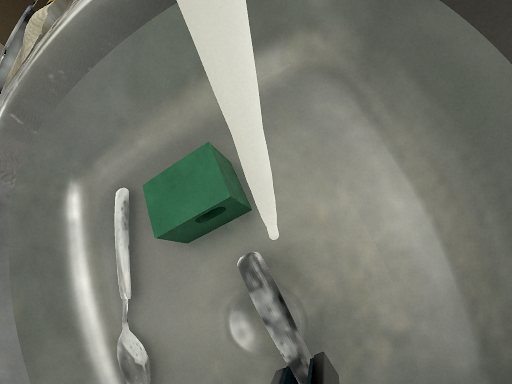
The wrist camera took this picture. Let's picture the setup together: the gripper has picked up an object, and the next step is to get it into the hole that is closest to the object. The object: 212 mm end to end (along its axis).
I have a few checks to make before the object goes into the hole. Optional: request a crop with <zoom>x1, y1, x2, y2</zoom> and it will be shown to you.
<zoom>140, 160, 330, 350</zoom>
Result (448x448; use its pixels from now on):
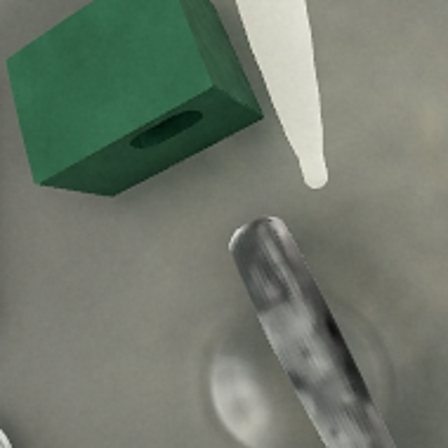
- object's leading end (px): (251, 224)
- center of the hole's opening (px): (166, 130)
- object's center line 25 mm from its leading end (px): (293, 313)
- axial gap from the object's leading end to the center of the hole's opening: 31 mm
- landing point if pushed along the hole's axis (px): (208, 118)

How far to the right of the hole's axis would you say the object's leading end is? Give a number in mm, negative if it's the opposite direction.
11

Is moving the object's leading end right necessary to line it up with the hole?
no

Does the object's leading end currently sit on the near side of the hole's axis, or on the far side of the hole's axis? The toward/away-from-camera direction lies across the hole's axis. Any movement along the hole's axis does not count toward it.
far side

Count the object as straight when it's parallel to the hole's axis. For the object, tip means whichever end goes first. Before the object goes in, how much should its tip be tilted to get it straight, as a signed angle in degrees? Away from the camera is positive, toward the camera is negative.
-7°
